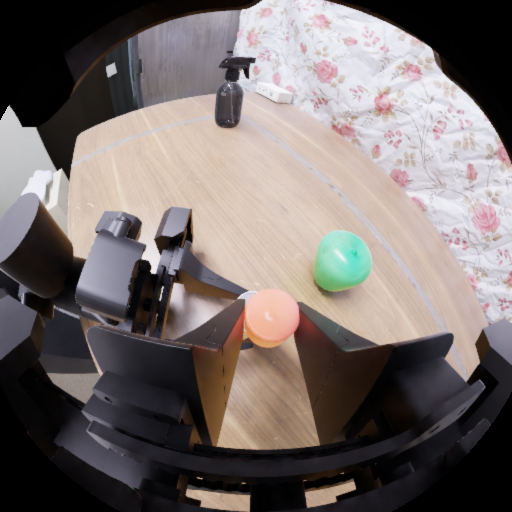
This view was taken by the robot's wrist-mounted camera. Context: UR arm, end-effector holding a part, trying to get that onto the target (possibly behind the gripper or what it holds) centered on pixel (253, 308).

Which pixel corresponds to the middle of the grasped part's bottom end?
(268, 324)
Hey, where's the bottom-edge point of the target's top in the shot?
(253, 327)
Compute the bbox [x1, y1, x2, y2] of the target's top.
[234, 291, 272, 327]
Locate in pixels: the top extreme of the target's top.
(253, 290)
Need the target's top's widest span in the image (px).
38 px
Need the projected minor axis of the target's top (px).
36 px
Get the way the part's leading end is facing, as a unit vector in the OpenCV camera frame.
[-0.03, 0.53, 0.85]
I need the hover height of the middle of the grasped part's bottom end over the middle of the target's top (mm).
10 mm
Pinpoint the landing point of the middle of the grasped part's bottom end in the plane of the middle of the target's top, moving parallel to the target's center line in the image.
(264, 327)
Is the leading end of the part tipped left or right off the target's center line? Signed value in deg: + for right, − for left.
8
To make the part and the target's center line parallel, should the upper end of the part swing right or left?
Right
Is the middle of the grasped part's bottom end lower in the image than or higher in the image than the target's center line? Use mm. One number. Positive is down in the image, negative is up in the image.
12
